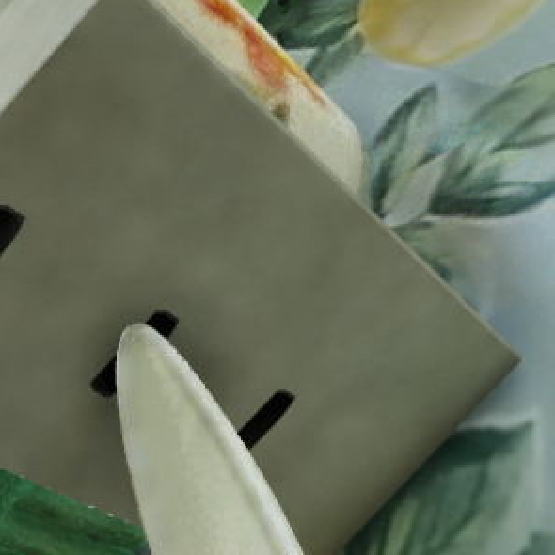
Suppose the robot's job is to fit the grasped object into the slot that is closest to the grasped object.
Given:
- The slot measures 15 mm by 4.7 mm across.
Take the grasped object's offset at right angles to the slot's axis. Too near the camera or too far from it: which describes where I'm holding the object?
Too near the camera.

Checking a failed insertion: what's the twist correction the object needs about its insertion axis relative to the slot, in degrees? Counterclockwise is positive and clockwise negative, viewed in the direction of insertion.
5.6°

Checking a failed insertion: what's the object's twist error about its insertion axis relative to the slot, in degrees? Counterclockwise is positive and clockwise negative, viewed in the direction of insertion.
-5.6°
